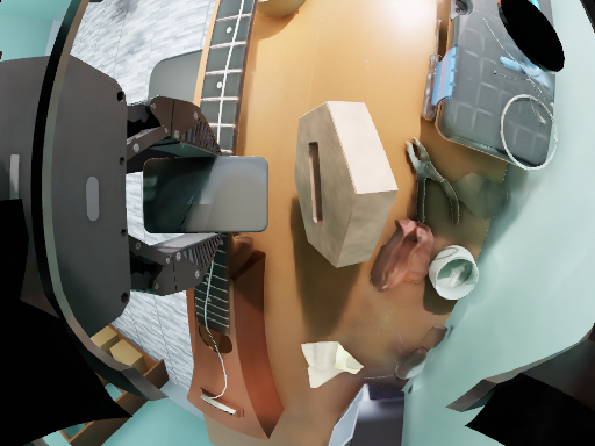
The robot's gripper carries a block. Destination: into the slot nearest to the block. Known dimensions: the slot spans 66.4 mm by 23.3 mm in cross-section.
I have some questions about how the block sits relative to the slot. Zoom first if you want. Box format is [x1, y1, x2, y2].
[70, 10, 360, 300]
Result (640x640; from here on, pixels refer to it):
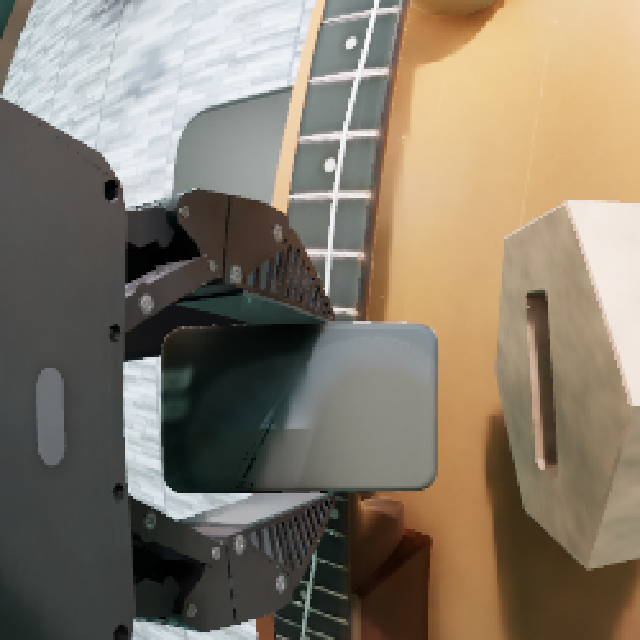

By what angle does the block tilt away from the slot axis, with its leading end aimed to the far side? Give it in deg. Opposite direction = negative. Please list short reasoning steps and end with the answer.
If it were straight, the block would be seen about 82° from end-on
It's seen about 85° from end-on
Its tail end leans 85 - 82 = 3° to the far side, so its leading end points to the near side
So: -3

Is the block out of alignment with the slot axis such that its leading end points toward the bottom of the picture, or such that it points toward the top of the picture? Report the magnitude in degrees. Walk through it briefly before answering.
Leading end at [436, 407]
50 mm back along its center line: [303, 408]
If it were straight, that would be at [303, 424]
The difference has a component of 16.5 px toward the top of the picture
At about 2.71 px/mm, that's 16.5 / 2.71 = 6.1 mm
Its tail end leans asin(6.1 / 50) = 7° that way, so its leading end points toward the bottom of the picture
So: 7 degrees down

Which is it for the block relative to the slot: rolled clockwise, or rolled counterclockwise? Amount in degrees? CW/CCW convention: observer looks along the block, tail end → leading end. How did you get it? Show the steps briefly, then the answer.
Across its leading end, its midline runs from [436, 480] to [437, 334]
Matched to the slot, that would run from [435, 478] to [438, 334]
So it's rolled about 7° counterclockwise
So: 7 degrees counterclockwise

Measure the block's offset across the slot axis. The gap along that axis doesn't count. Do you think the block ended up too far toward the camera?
No
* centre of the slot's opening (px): [541, 383]
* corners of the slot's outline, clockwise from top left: [525, 292], [546, 288], [558, 480], [536, 466]
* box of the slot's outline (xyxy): [525, 288, 558, 480]
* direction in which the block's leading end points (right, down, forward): [0.98, -0.01, 0.21]
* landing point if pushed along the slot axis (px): [527, 397]
